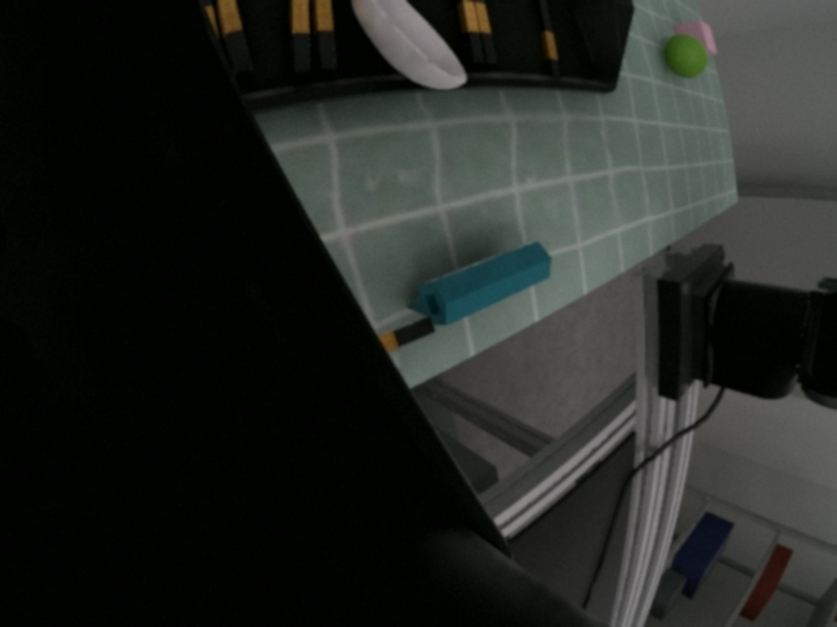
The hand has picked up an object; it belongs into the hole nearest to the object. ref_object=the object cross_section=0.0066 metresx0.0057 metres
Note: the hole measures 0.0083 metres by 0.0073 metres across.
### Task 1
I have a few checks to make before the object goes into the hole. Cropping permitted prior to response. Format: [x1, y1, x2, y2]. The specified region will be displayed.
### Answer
[330, 240, 470, 380]
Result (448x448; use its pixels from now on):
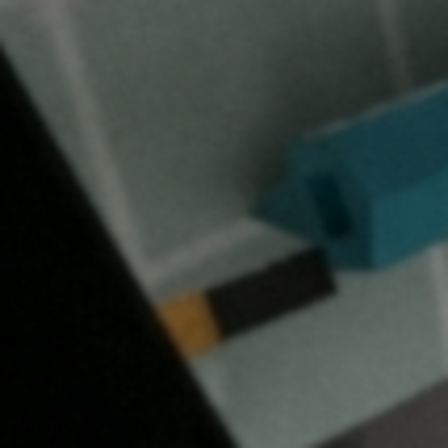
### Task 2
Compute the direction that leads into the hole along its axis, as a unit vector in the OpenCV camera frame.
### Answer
[0.83, -0.36, 0.43]
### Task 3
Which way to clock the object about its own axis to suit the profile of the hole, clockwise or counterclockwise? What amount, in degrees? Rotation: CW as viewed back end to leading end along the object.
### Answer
Can't tell exactly from this view: probably between 31 degrees clockwise and 4 degrees counterclockwise. I'd look again from closer, or from another side.
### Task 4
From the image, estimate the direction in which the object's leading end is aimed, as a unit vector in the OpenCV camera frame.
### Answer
[0.76, -0.28, 0.59]
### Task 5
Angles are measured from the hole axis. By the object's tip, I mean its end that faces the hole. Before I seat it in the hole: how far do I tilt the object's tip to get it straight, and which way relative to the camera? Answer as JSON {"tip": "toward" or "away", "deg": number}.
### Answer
{"tip": "toward", "deg": 11}
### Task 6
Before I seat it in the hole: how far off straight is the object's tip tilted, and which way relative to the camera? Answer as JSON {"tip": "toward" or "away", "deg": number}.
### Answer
{"tip": "away", "deg": 11}
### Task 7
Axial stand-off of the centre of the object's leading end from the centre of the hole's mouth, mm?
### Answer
4.4 mm
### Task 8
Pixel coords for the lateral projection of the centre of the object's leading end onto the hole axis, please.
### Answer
[299, 220]
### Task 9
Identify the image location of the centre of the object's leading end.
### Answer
[321, 271]
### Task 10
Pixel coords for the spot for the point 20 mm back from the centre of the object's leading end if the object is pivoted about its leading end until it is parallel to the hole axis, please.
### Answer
[171, 338]
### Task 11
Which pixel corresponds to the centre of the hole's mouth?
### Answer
[330, 207]
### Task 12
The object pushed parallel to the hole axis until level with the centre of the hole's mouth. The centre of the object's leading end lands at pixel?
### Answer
[351, 257]
